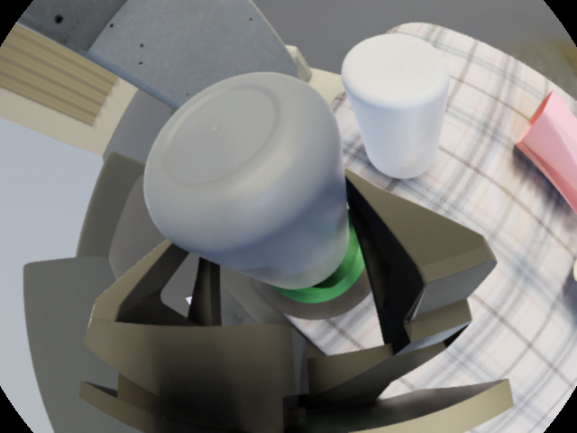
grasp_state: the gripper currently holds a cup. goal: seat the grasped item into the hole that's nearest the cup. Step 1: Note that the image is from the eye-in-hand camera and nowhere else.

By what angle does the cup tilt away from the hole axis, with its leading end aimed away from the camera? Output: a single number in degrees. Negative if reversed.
9

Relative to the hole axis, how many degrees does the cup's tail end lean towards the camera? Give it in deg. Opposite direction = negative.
9

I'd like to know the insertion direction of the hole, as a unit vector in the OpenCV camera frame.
[0.45, 0.18, 0.87]

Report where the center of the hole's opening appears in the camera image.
x=307, y=241

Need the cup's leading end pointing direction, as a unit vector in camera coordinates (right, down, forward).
[0.25, 0.37, 0.90]

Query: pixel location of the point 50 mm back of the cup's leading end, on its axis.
x=271, y=204

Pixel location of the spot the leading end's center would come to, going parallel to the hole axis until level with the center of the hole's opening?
x=304, y=237

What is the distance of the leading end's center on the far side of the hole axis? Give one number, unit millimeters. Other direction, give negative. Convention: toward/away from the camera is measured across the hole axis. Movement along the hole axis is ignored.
3.3

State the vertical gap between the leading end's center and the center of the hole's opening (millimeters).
16.9 mm

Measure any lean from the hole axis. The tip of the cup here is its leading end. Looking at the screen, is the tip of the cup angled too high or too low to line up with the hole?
Too low

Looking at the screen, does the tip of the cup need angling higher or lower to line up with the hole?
Higher

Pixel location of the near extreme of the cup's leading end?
x=347, y=249

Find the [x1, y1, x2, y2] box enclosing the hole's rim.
[264, 191, 359, 292]

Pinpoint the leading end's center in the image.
x=294, y=235
